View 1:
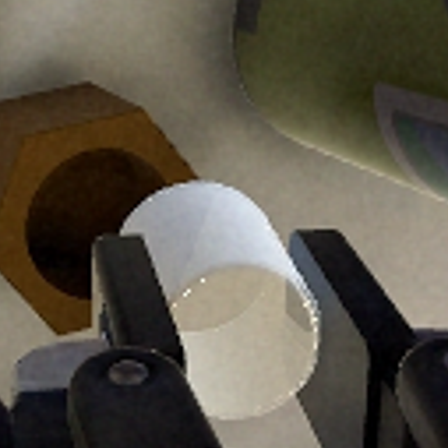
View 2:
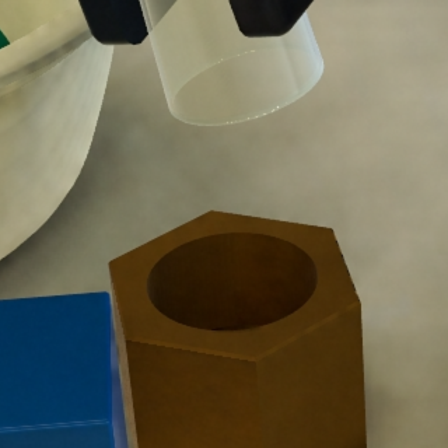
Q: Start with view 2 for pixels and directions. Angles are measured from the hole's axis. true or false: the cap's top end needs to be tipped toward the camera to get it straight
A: true
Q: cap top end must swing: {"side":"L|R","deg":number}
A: {"side":"R","deg":12}
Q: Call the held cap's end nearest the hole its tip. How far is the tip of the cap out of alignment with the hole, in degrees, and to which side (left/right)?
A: 12 degrees, right
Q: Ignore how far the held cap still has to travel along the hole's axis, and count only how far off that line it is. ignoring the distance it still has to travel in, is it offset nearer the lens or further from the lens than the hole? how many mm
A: further from the lens, 1.5 mm
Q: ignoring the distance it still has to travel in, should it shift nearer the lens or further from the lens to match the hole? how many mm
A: nearer the lens, 1.5 mm
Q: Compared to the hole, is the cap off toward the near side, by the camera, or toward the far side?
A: Toward the far side, 1.5 mm.
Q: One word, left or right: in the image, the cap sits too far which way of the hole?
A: right
